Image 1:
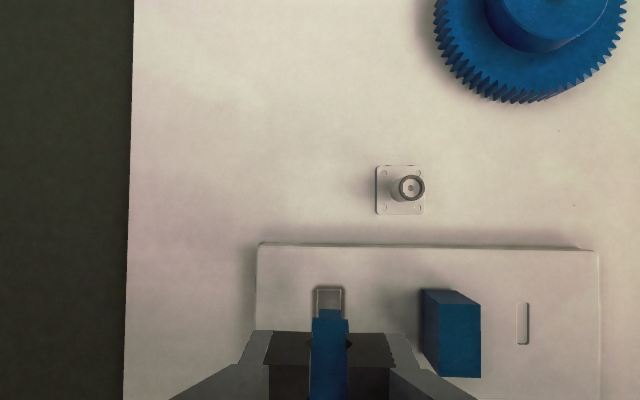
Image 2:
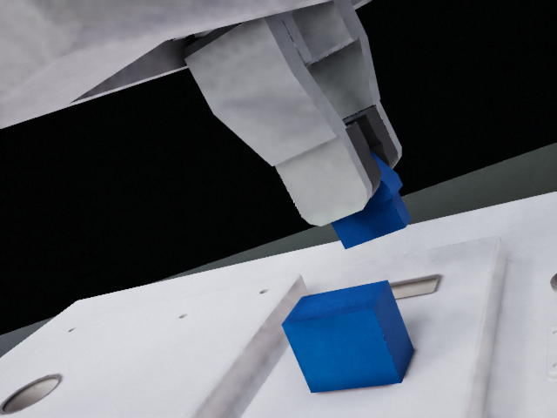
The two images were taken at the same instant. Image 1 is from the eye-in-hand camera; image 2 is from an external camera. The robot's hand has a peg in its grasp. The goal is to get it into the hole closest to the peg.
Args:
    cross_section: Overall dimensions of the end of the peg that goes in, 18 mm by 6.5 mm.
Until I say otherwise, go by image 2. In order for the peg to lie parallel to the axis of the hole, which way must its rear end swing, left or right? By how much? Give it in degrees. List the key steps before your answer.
Leading end at (377, 234)
10 mm back along its center line: (360, 200)
If it were straight, that would be at (365, 199)
The difference has a component of 4.4 px left
At about 3.93 px/mm, that's 4.4 / 3.93 = 1.1 mm
Its rear end leans asin(1.1 / 10) = 6° that way, so its leading end points right
=> 6 degrees right

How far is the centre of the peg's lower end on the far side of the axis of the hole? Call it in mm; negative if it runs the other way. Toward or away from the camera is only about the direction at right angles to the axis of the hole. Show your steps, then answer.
Image 2: leading end at (377, 234), hole at (399, 290)
Image 1: leading end at (329, 338), hole at (328, 318)
Let g be the gap along the axis, d the offset away from image 2's camera, and s the offset to the right in image 2
s ≈ -0.1 mm
In image 2 it looks 15.3 mm out along the axis: 0.92 g + 0.4 d = 15.3
In image 1 it looks 0.1 mm across the axis (right is positive): -0.95 d - 0.32 s = 0.1
Solving: g = 16.7 mm, d = -0.1 mm
=> -0.1

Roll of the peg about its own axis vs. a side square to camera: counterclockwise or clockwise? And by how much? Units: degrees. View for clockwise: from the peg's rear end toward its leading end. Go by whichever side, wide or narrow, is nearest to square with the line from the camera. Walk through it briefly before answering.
Across its leading end, its midline runs from (348, 245) to (408, 222)
Square to the camera, that would run from (347, 249) to (409, 218)
So it's rolled about 23° clockwise
=> 23 degrees clockwise

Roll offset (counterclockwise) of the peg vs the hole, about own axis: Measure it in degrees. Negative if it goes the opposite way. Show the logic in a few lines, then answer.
Across its leading end, its midline runs from (348, 245) to (408, 222)
Matched to the hole, that would run from (348, 245) to (408, 222)
So it's rolled about 0°
=> 0

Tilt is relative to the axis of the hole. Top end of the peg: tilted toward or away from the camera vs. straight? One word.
away

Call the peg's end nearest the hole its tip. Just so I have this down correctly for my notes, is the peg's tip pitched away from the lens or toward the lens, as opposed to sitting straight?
Toward
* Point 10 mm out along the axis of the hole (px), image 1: (329, 329)
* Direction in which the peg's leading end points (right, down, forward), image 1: [0.03, -0.10, 0.99]
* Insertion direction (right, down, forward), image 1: [0.02, 0.02, 1.00]
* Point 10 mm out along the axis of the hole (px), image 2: (386, 256)
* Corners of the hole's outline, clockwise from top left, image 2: (368, 289), (438, 276), (433, 291), (360, 304)
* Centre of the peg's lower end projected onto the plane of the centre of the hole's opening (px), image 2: (398, 290)
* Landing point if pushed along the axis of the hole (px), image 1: (329, 319)
